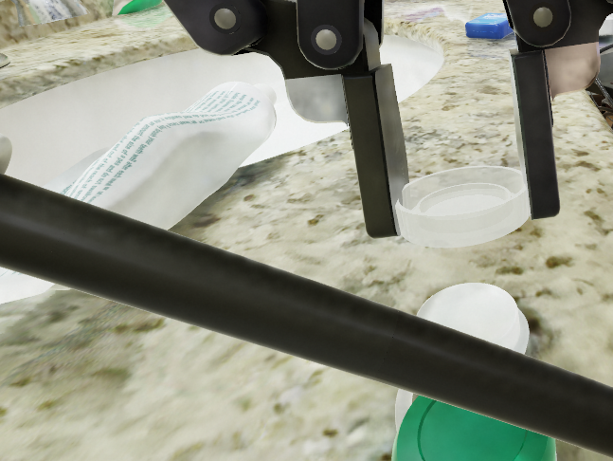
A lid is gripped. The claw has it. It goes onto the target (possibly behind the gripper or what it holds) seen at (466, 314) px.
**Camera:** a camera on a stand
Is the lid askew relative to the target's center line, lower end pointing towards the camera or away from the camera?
Towards

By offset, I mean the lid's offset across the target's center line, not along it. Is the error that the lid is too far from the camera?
No

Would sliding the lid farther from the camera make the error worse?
No

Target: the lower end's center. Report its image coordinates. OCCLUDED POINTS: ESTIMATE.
(465, 216)

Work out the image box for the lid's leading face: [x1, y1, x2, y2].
[399, 191, 530, 248]

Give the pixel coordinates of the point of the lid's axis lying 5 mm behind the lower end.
(463, 196)

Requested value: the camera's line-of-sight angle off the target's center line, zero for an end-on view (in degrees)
47.5 deg

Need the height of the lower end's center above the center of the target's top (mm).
31.2 mm

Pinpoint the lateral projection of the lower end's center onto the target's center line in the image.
(456, 211)

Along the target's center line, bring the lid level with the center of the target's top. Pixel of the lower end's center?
(475, 319)

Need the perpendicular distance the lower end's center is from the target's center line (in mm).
3.2 mm
